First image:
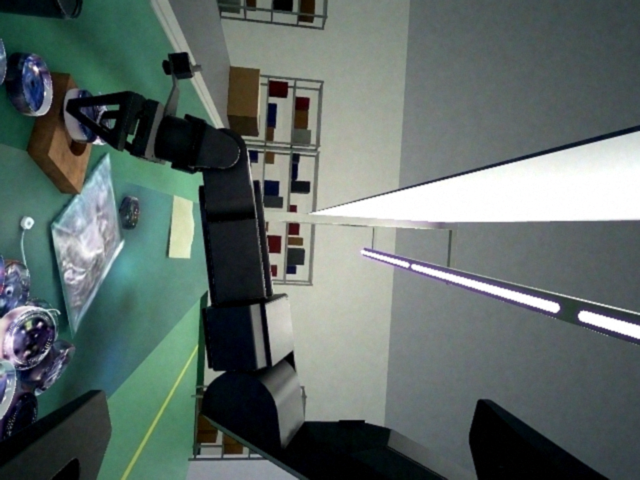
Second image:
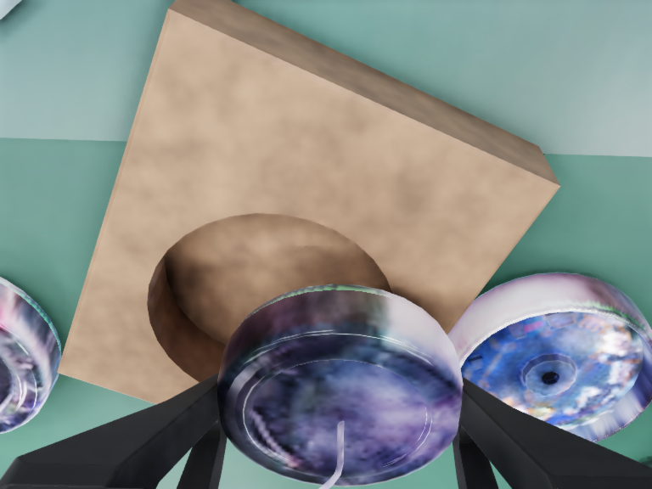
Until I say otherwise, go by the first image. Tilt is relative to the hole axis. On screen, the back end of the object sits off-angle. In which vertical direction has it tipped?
Up
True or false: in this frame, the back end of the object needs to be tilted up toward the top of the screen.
False
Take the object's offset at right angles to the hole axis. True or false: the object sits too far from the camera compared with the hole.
False
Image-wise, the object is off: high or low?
High
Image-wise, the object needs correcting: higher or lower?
Lower
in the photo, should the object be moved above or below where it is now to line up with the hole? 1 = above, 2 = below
2
